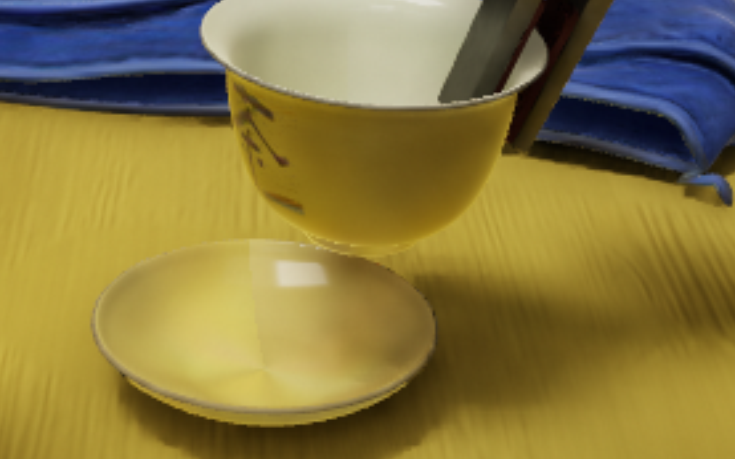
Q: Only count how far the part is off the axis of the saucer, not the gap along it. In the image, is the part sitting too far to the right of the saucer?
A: Yes
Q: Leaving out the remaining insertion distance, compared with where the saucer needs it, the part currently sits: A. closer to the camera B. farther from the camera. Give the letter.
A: B
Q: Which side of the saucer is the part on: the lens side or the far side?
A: the far side
